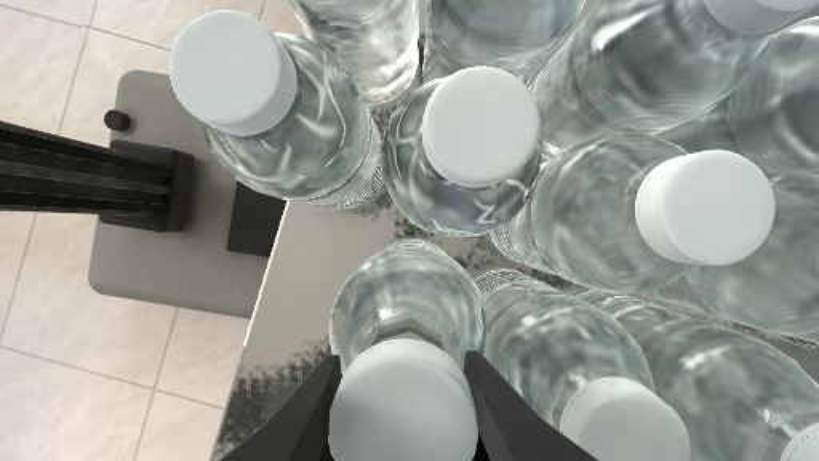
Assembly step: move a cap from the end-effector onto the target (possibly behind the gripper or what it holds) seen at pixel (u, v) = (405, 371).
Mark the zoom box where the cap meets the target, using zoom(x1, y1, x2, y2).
zoom(280, 221, 520, 461)
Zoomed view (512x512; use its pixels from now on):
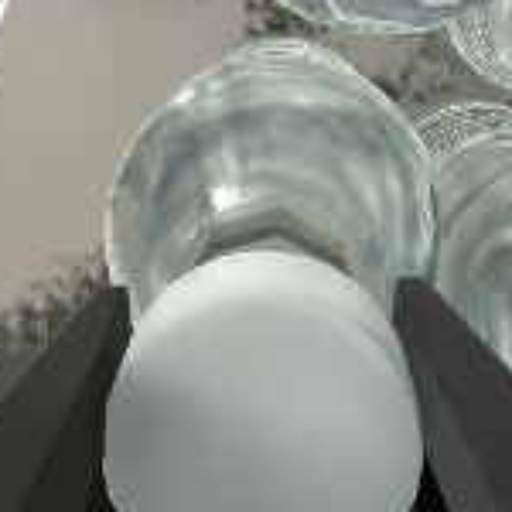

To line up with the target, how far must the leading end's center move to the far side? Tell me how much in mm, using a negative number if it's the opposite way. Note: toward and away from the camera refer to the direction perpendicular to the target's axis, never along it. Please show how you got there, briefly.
Leading end at [265, 392], target at [268, 321]
Gap along the axis ≈ 19.3 mm
Pushed straight on, it lands at [269, 335]
Its miss has a component of 13.1 px to the far side
Scale that way ≈ 8.59 px/mm
Offset = 13.1 / 8.59 = 1.5 mm
Answer: -1.5
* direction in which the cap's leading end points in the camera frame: [0.01, -0.04, 1.00]
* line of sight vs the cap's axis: 21°
